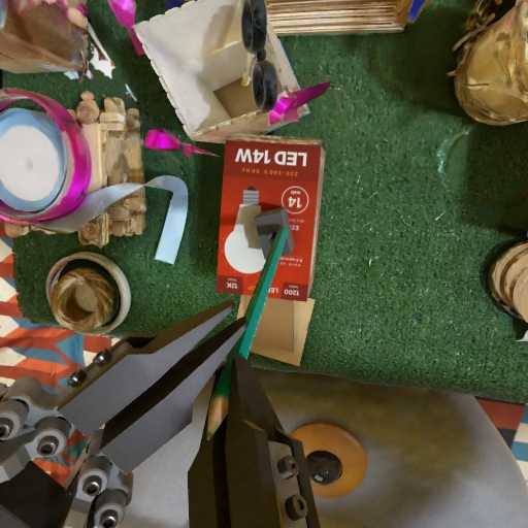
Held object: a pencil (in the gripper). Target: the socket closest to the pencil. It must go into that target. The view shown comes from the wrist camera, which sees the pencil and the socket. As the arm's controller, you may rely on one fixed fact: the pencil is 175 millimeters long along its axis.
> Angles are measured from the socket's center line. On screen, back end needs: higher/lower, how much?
Higher, 10°
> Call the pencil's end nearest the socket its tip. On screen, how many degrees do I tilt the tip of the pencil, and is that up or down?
10°, down
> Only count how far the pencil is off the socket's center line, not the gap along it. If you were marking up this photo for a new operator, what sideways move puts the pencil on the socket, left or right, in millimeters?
Left, 7 mm
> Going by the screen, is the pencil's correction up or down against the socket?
The correction is down on the screen.
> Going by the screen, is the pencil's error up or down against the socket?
The error is up on the screen.
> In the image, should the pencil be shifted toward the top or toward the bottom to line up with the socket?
Toward the bottom
